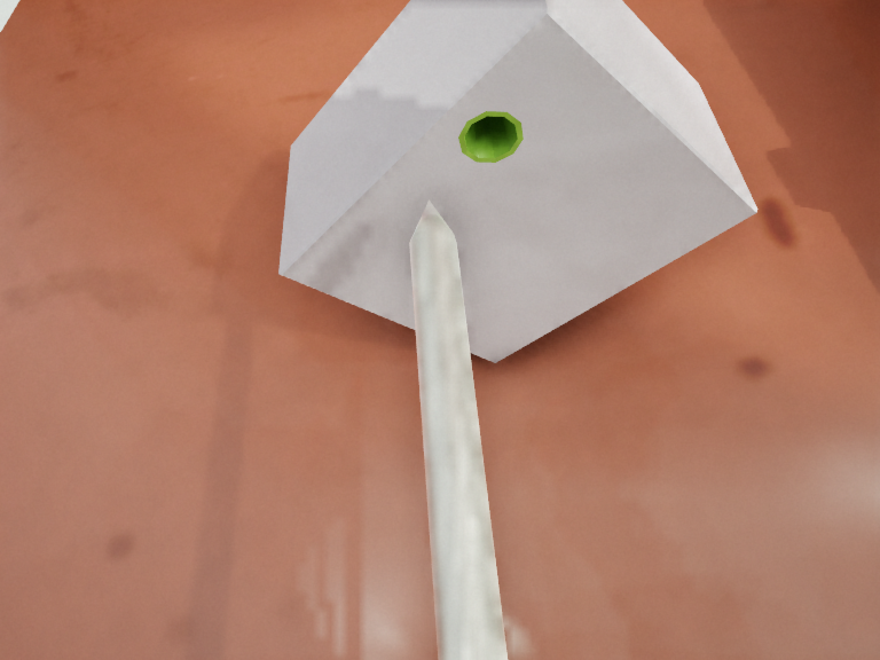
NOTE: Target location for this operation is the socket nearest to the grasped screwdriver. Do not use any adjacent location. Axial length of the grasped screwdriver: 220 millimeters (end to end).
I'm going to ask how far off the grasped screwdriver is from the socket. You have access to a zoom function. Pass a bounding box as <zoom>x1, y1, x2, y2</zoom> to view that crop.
<zoom>310, 30, 630, 350</zoom>
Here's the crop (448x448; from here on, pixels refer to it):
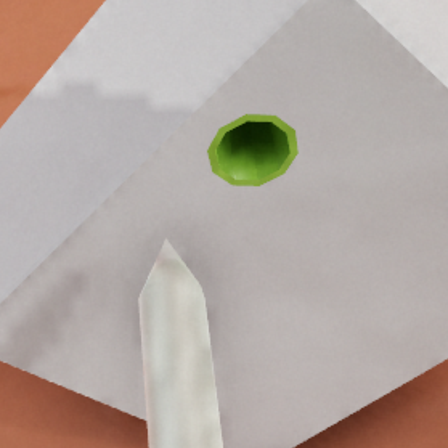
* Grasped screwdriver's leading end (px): (166, 238)
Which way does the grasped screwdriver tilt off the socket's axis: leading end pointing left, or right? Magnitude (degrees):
1 deg left
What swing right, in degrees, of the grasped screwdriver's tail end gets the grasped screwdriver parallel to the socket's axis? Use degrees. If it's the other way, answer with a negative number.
-1
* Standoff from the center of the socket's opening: 0.85 cm
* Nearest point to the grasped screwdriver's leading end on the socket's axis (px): (265, 227)
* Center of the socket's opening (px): (252, 151)
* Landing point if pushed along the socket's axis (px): (160, 161)
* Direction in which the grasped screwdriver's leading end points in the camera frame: [-0.08, -0.84, 0.54]
